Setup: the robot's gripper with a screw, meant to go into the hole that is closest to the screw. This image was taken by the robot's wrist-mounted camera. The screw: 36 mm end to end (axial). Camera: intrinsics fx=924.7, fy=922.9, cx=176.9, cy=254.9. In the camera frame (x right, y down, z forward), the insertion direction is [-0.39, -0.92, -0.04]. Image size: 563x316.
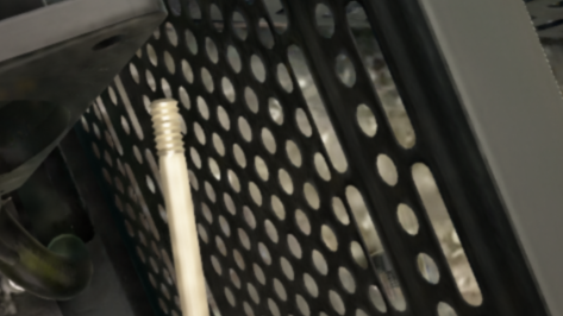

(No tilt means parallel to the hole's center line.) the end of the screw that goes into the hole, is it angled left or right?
right
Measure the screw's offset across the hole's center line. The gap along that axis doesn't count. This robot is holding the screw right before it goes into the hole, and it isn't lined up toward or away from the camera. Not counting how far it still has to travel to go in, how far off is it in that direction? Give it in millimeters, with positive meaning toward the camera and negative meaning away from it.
-2 mm
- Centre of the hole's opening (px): (108, 42)
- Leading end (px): (162, 100)
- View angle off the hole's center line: 79°
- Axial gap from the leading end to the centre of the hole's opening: 8 mm
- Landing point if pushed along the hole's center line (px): (134, 33)
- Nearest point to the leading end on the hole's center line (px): (137, 109)
